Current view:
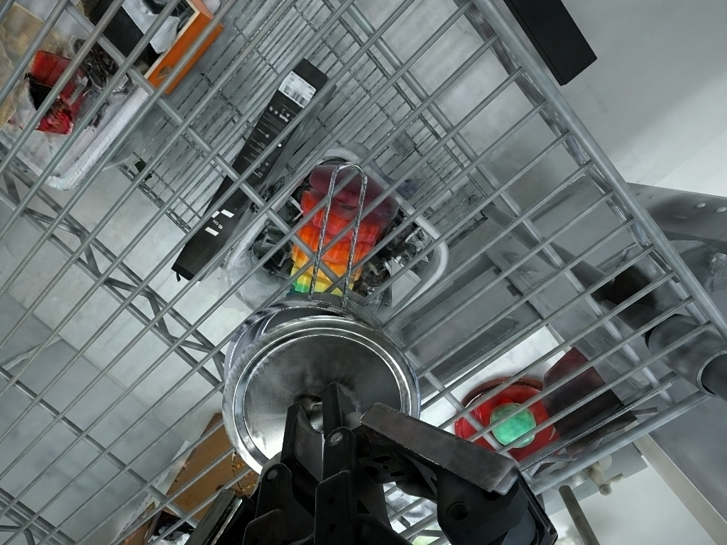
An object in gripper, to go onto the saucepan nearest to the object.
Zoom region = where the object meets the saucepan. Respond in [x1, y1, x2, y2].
[80, 105, 520, 545]
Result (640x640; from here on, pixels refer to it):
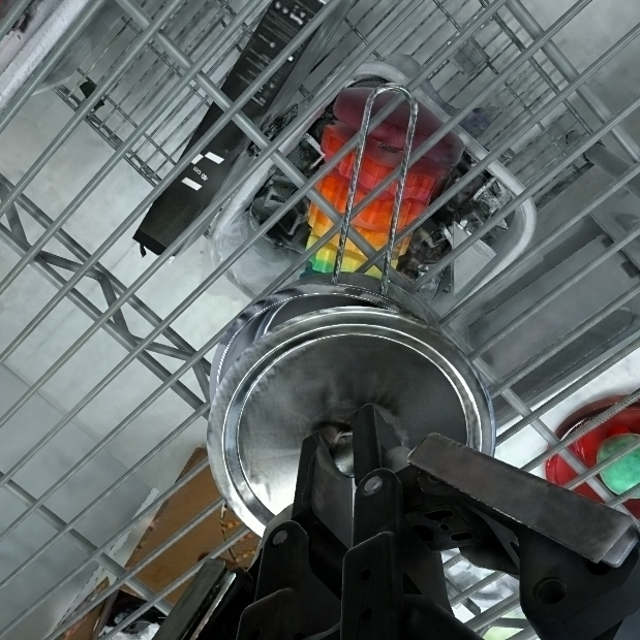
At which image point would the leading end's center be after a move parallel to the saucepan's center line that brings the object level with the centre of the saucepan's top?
(362, 408)
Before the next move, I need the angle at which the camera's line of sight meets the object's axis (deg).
32 degrees
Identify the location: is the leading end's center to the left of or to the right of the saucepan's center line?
Right
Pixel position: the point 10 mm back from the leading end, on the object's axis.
(353, 457)
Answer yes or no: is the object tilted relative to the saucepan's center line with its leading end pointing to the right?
No
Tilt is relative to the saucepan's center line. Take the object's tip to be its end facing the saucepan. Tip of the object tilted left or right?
Left
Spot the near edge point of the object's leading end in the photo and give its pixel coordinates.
(392, 309)
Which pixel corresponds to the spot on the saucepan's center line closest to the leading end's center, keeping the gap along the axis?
(323, 436)
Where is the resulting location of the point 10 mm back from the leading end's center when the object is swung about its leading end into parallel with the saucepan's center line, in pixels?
(349, 460)
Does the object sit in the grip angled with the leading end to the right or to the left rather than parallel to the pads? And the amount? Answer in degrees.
0 degrees
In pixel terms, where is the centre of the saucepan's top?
(334, 405)
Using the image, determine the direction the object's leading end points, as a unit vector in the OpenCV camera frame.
[-0.06, -0.21, 0.97]
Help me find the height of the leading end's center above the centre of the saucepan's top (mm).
19.0 mm
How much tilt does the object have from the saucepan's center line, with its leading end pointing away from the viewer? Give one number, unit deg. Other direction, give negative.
8
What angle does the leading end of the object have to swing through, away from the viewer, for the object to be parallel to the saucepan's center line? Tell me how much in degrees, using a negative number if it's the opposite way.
-8
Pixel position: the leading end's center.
(354, 440)
